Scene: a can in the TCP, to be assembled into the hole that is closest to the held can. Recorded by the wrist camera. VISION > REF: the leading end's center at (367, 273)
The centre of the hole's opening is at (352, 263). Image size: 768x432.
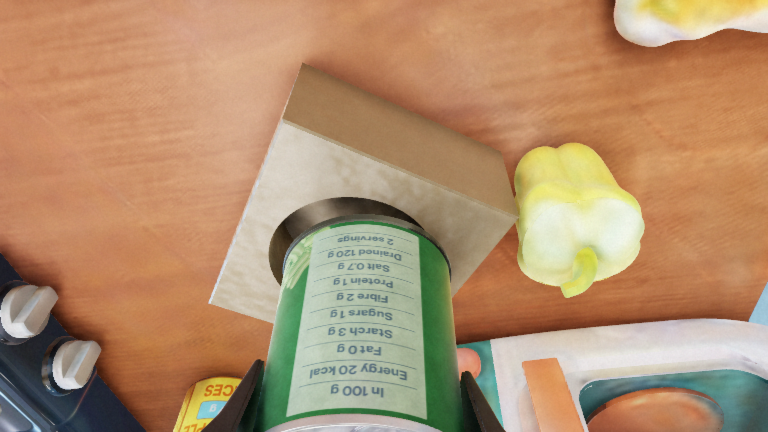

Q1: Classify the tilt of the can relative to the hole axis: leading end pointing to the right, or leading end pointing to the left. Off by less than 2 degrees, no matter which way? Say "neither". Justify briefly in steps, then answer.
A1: Leading end at (367, 273)
50 mm back along its center line: (362, 385)
If it were straight, that would be at (360, 379)
The difference has a component of 2.7 px to the right
At about 2.93 px/mm, that's 2.7 / 2.93 = 0.9 mm
Its tail end leans asin(0.9 / 50) = 1° that way, so its leading end points to the left
Final answer: neither
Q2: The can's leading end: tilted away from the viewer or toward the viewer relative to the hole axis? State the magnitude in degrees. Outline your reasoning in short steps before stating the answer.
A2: If it were straight, the can would be seen about 45° from end-on
It's seen about 50° from end-on
Its tail end leans 50 - 45 = 5° away from the viewer, so its leading end points toward the viewer
Final answer: Toward, 5 degrees
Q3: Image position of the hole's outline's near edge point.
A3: (357, 197)
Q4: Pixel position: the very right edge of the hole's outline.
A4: (435, 270)
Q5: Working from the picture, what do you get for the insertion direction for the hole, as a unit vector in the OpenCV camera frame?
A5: [0.03, -0.63, 0.78]
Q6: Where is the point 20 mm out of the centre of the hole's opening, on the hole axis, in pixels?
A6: (348, 299)
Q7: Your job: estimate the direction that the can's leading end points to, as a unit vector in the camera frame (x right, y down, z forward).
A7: [0.01, -0.69, 0.72]
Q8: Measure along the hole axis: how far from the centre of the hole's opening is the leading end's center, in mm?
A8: 5.3 mm
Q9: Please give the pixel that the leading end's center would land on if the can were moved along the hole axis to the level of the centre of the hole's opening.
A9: (367, 264)
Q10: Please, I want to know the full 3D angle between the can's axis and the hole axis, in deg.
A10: 5 degrees
